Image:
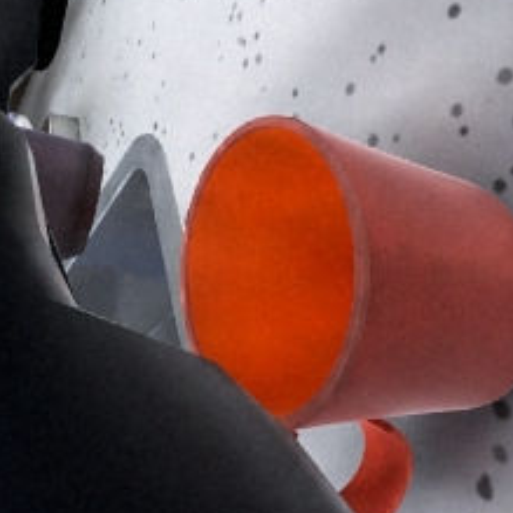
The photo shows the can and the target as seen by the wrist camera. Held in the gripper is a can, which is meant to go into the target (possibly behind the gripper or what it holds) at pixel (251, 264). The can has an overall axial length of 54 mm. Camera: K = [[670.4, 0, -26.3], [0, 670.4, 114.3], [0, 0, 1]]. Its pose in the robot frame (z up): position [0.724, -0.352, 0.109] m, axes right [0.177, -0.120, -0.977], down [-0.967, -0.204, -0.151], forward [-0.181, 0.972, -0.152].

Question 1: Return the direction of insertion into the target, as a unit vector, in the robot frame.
[0.00, 0.00, -1.00]
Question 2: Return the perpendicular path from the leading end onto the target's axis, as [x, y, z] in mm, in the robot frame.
[1.6, -29.4, 0.0]
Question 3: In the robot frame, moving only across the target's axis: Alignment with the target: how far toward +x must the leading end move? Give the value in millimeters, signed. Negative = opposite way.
+2
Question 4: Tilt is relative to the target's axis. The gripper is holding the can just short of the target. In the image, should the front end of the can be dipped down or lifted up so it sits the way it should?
up
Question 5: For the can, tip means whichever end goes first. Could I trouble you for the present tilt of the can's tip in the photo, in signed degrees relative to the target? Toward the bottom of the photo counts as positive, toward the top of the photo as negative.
+7°
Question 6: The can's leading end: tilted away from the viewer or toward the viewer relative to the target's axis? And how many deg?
toward, 14°
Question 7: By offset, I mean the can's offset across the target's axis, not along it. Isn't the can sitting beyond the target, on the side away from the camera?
Yes
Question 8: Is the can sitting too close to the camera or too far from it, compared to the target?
Too far
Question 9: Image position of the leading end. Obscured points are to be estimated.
(91, 205)
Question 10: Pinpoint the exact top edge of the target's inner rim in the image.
(261, 126)
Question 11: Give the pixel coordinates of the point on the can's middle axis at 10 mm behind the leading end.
(49, 195)
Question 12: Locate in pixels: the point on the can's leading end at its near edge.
(98, 203)
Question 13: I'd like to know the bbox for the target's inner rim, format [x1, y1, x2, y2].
[183, 126, 352, 417]
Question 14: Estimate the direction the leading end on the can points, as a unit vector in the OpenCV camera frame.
[0.97, 0.23, -0.11]
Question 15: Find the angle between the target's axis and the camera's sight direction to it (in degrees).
58°
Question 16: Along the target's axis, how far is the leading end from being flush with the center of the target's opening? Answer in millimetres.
23 mm
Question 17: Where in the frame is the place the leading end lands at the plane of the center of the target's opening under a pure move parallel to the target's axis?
(184, 218)
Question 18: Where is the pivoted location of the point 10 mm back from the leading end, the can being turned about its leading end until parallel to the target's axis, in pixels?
(50, 199)
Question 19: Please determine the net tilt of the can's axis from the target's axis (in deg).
16°
